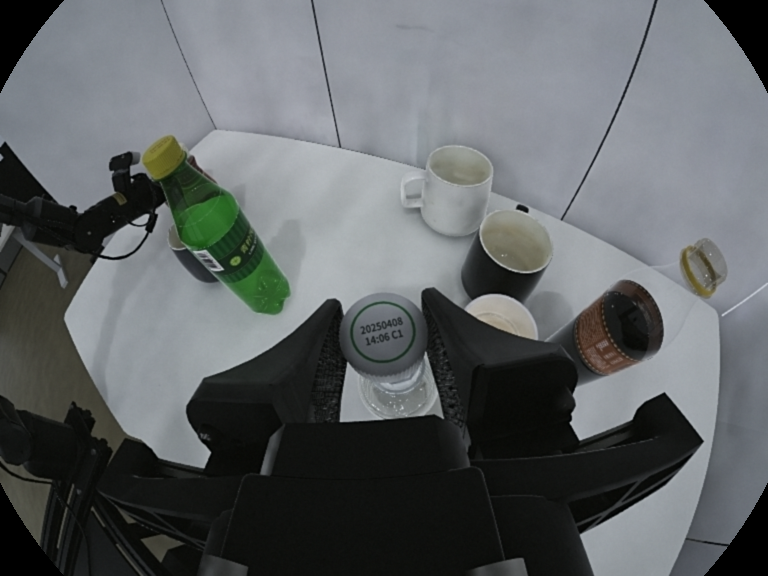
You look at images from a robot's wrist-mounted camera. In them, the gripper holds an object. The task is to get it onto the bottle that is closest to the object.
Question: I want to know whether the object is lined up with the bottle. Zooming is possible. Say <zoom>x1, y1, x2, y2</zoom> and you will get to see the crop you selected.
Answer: <zoom>310, 290, 450, 430</zoom>
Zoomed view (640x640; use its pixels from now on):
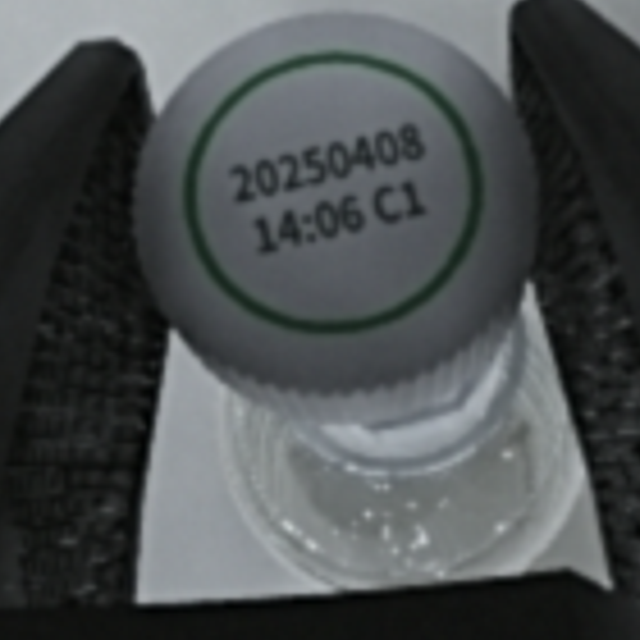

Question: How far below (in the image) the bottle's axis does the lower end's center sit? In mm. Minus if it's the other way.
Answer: 2

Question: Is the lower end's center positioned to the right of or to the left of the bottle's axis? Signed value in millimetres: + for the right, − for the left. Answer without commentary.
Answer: -3

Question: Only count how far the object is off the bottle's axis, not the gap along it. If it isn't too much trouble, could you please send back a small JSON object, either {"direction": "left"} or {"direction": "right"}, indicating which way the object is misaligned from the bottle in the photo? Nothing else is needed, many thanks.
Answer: {"direction": "left"}

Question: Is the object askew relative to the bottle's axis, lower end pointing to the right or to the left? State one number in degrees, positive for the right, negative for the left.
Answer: 0

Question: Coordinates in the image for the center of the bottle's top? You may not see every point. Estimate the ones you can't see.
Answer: [390, 317]

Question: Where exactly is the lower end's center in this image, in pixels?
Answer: [344, 243]

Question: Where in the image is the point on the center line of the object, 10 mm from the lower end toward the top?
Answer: [336, 206]

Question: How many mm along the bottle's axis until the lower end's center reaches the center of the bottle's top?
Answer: Unclear from nearly end-on: roughly 27 to 43 mm. A side view would settle it.

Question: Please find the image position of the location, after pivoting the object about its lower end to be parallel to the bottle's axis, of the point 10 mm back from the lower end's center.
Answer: [336, 206]

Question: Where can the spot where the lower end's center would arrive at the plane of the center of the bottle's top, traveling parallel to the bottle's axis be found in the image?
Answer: [365, 339]
